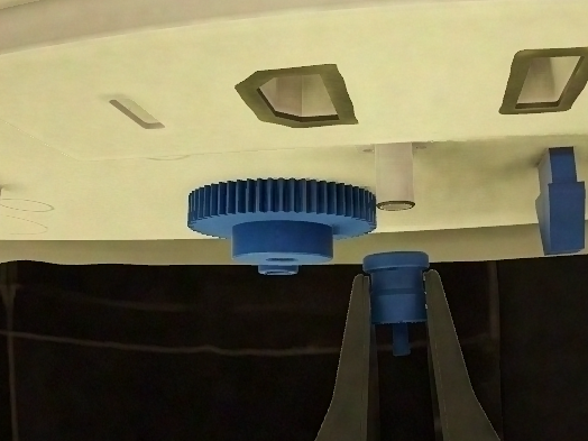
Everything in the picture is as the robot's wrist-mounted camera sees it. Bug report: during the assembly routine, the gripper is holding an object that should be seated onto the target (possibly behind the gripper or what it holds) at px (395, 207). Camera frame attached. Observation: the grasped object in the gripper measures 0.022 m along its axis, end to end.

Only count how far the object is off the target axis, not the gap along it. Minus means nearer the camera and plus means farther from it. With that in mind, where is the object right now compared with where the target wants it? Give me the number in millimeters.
+6.7 mm

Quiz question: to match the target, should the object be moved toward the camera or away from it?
Toward it
